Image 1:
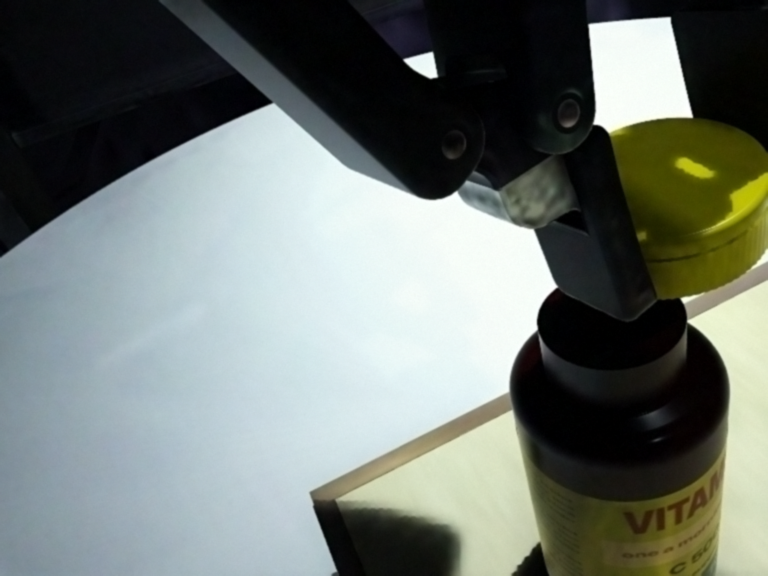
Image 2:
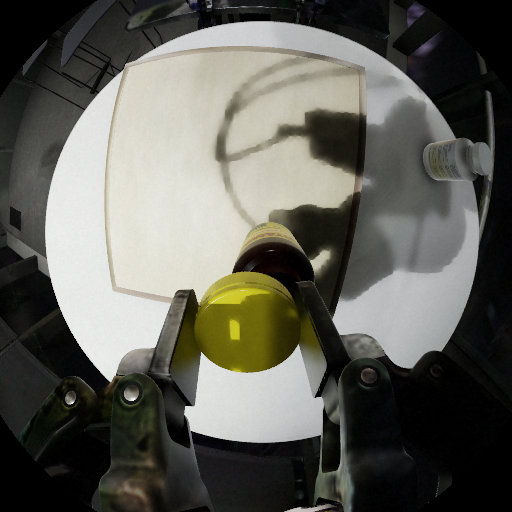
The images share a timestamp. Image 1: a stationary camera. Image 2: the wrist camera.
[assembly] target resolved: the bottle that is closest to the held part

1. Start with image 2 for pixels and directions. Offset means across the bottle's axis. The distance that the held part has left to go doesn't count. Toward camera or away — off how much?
3.6 mm toward the camera.
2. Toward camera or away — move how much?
3.6 mm away from the camera.
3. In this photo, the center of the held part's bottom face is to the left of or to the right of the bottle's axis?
Left
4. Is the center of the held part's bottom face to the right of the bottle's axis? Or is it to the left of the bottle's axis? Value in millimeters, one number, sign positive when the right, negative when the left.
-12.4
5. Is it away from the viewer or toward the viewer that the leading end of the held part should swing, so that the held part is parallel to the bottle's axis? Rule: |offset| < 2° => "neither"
neither
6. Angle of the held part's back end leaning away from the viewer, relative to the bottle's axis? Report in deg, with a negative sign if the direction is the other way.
-1.2
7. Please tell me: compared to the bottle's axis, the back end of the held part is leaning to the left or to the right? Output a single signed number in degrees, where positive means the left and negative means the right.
-5.4
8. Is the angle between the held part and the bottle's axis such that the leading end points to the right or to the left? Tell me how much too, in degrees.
5.4° left
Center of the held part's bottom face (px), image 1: (663, 229)
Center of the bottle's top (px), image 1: (609, 316)
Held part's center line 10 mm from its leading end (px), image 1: (660, 191)
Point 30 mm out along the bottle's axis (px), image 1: (601, 208)
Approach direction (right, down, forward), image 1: [0.25, 0.74, 0.62]
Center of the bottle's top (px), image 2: (274, 301)
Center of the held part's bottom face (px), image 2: (247, 316)
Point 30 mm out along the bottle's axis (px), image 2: (278, 339)
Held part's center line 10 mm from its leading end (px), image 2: (247, 330)
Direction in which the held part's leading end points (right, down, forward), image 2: [-0.06, -0.27, 0.96]
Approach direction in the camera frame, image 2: [0.04, -0.29, 0.96]
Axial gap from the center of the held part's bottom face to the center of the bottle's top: 19.5 mm
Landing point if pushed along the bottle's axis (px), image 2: (250, 294)
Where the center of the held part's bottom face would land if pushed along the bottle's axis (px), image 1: (663, 298)
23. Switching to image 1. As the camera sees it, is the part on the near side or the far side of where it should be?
the far side
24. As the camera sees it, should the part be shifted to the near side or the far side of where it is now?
the near side
